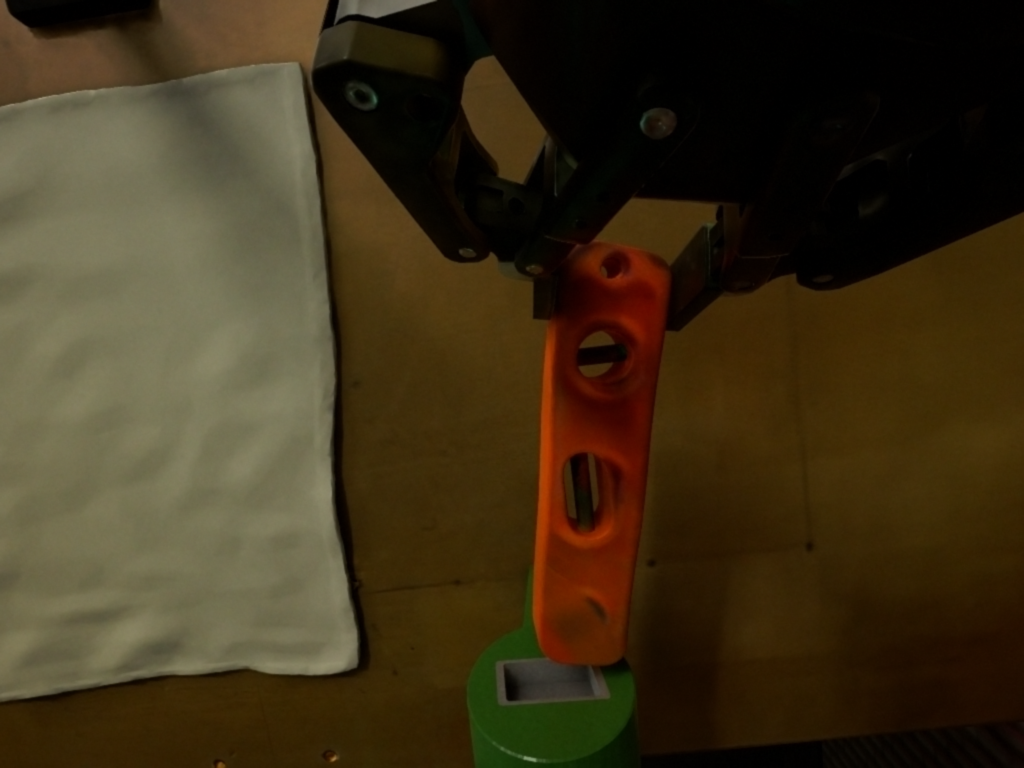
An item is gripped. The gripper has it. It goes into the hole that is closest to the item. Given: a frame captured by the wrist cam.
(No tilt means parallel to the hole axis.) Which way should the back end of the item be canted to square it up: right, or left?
It should be canted left.
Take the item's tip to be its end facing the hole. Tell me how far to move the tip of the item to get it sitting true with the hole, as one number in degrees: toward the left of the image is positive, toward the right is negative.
-8°
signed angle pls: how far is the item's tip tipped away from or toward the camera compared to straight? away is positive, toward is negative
+2°
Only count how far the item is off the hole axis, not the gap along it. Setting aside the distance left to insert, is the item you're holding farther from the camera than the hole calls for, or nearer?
Farther
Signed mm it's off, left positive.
-13 mm
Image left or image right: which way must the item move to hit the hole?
Image left
